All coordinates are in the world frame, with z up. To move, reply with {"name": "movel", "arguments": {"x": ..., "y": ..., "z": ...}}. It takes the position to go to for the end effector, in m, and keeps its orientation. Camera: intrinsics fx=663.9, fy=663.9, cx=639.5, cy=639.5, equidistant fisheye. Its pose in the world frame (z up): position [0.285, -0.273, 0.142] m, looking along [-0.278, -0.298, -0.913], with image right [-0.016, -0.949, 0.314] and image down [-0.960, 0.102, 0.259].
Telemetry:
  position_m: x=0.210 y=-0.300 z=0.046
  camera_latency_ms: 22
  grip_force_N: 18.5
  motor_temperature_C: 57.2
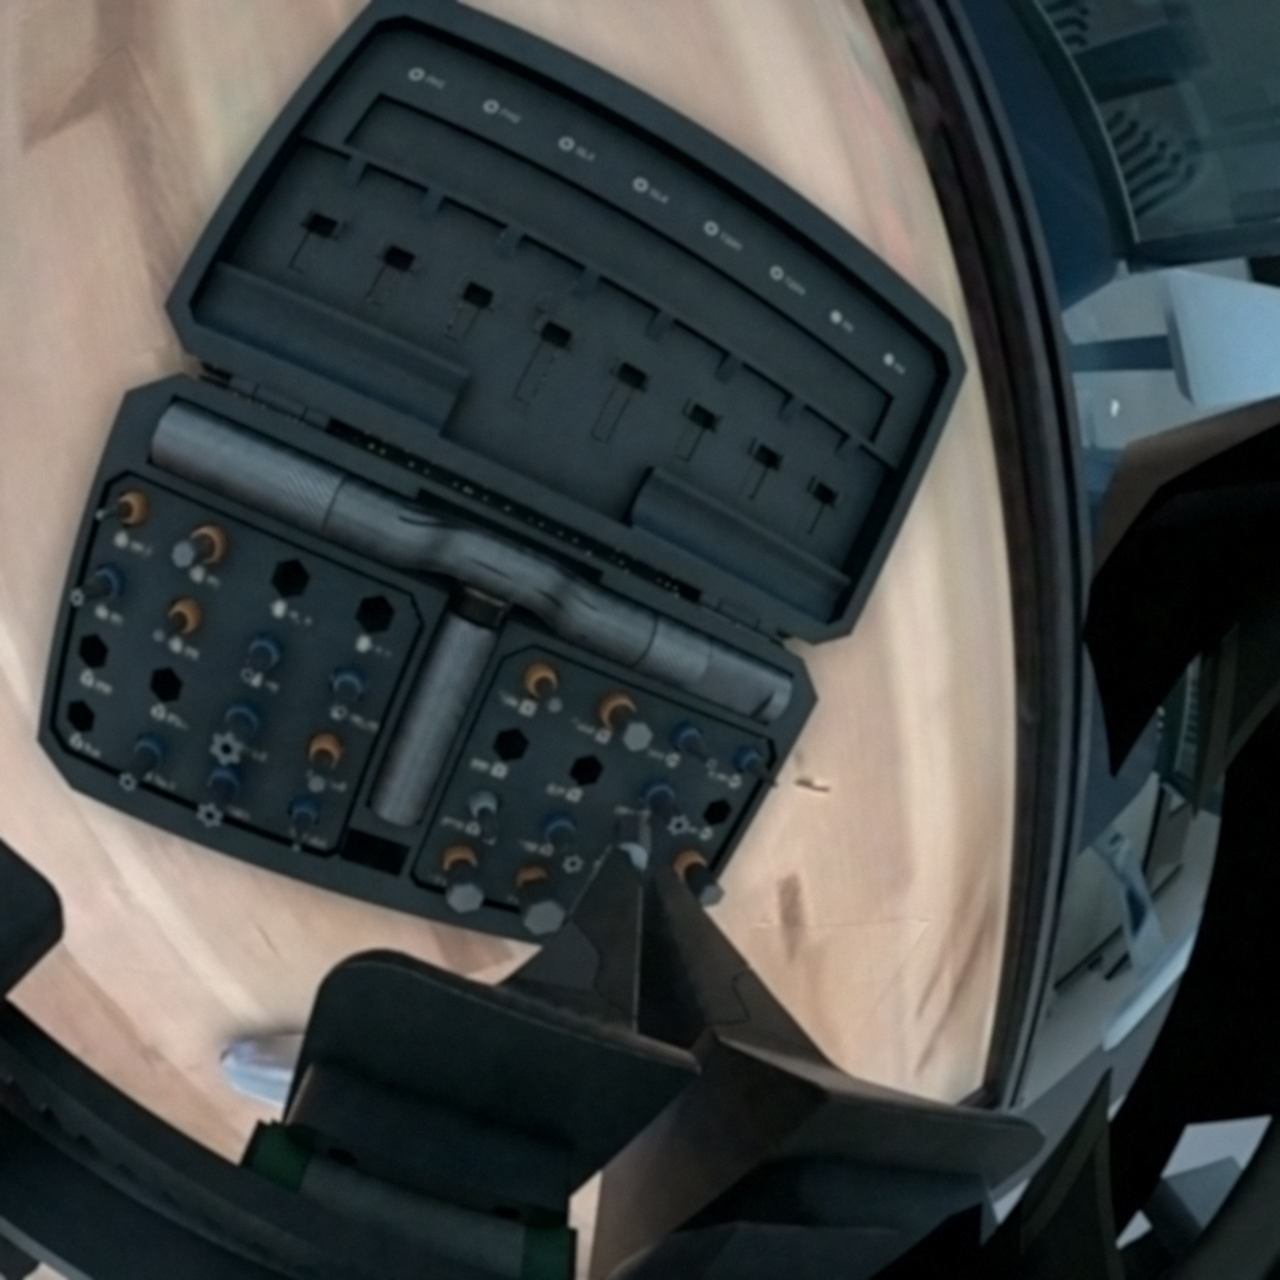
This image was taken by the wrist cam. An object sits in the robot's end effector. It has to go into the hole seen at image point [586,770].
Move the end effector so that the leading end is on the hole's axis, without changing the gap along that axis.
{"name": "movel", "arguments": {"x": 0.214, "y": -0.296, "z": 0.046}}

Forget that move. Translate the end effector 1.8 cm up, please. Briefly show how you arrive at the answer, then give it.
Now at x=0.210 y=-0.300 z=0.046
Move by x=0.000 y=0.000 z=0.018
x: 0.210 + 0.000 = 0.210
y: -0.300 + 0.000 = -0.300
z: 0.046 + 0.018 = 0.064
Answer: {"name": "movel", "arguments": {"x": 0.210, "y": -0.300, "z": 0.064}}
